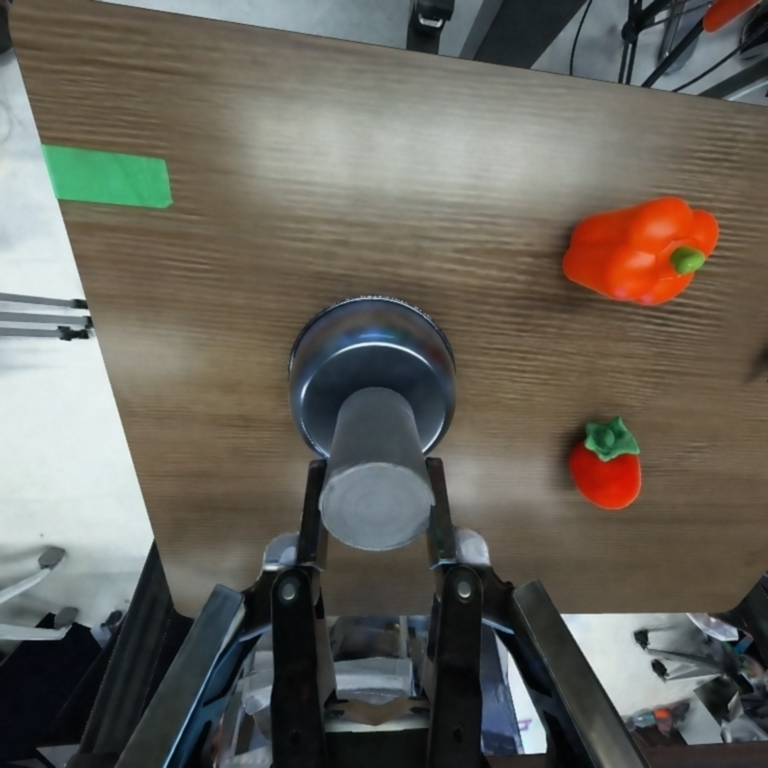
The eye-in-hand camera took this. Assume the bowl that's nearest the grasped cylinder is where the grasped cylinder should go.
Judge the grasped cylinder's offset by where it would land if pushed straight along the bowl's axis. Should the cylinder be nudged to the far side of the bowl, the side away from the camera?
No

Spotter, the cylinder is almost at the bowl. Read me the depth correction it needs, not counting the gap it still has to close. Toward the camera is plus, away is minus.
+3.5 mm

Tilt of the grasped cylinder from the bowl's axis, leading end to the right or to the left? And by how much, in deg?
Right, 1 degree

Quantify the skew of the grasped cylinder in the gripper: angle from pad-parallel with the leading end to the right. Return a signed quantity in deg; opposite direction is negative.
-1

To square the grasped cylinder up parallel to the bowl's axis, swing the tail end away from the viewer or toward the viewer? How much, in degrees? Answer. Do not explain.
0 degrees
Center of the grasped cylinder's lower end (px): (375, 421)
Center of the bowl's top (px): (374, 414)
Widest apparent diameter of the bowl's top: 150 px
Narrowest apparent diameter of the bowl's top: 132 px
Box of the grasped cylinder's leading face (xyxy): [337, 386, 413, 452]
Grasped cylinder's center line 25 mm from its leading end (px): (376, 447)
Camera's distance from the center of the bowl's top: 16.8 cm
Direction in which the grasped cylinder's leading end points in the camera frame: [-0.03, -0.39, 0.92]
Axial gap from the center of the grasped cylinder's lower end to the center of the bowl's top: 2.3 mm
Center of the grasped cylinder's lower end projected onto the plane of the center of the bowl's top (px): (375, 419)
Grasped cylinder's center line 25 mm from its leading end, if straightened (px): (377, 447)
